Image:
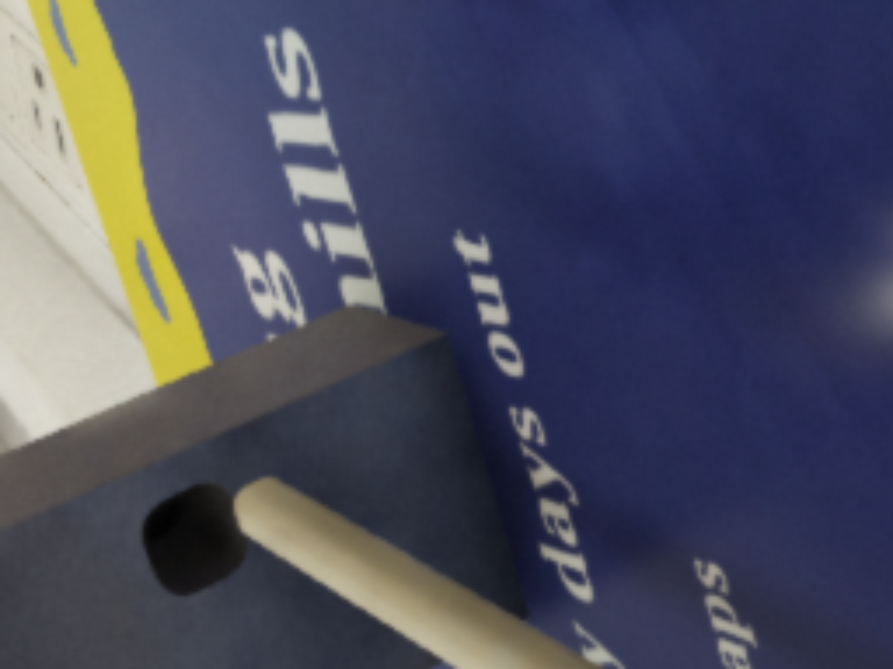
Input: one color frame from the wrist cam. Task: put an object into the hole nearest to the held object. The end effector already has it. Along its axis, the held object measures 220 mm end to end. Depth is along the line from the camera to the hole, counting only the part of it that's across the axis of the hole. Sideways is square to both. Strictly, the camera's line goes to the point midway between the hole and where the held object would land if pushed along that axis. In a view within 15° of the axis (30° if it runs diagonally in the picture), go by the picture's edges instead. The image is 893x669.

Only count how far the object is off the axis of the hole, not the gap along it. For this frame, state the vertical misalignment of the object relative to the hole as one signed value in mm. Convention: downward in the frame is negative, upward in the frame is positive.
+6 mm
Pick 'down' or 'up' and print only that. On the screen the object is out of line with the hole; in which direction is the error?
up
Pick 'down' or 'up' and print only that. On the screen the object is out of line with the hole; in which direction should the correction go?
down
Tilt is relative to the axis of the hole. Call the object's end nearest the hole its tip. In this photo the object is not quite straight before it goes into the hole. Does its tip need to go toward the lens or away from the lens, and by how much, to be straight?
Away from the lens, 5.9°
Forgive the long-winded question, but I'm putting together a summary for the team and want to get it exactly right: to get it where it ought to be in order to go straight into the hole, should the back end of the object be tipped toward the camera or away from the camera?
Toward
